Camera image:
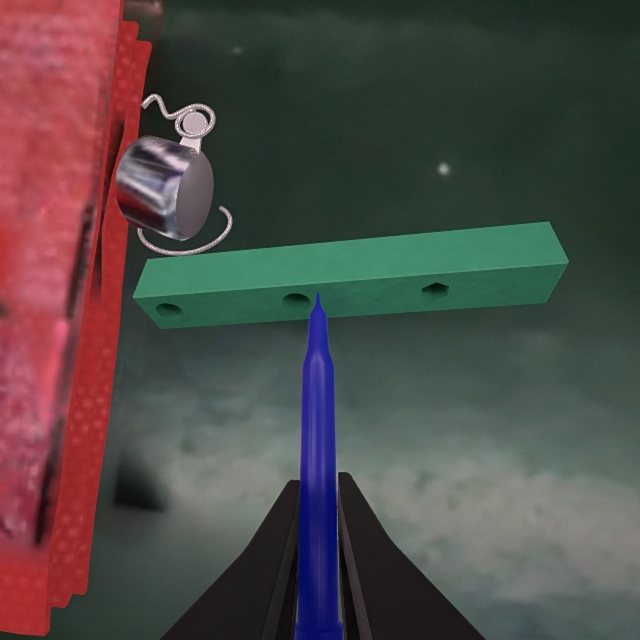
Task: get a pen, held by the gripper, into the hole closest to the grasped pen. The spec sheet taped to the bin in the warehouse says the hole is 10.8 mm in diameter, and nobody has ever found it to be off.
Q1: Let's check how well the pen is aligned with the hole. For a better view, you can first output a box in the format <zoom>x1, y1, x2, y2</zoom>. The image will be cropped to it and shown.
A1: <zoom>240, 210, 420, 390</zoom>
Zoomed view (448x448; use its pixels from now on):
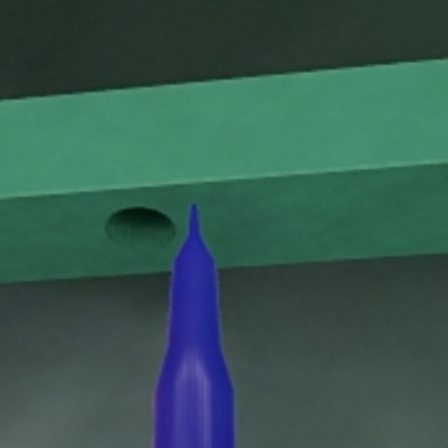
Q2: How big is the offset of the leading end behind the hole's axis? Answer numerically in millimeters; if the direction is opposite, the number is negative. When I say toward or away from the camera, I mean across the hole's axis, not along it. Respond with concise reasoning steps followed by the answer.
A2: Leading end at (194, 205), hole at (140, 229)
Gap along the axis ≈ 3.6 mm
Pushed straight in, it lands at (194, 185)
Its miss has a component of 47.1 px toward the viewer
Scale that way ≈ 4.3 px/mm
Offset = 47.1 / 4.3 = 11.0 mm
Answer: -11.0
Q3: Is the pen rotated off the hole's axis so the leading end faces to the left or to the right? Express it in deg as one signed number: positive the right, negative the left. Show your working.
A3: Leading end at (194, 205)
20 mm back along its center line: (194, 341)
If it were straight, that would be at (190, 327)
The difference has a component of 5.2 px to the right
At about 7.74 px/mm, that's 5.2 / 7.74 = 0.7 mm
Its back end leans asin(0.7 / 20) = 2° that way, so its leading end points to the left
Answer: -2
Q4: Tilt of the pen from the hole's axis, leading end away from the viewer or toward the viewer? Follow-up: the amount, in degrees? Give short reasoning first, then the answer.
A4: If it were straight, the pen would be seen about 51° from end-on
It's seen about 63° from end-on
Its back end leans 63 - 51 = 12° away from the viewer, so its leading end points toward the viewer
Answer: Toward, 12°
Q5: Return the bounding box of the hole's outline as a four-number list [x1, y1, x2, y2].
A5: [104, 207, 176, 251]
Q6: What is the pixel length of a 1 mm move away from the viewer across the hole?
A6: 4.0
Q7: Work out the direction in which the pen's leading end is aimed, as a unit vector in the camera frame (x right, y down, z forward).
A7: [0.00, -0.92, 0.39]
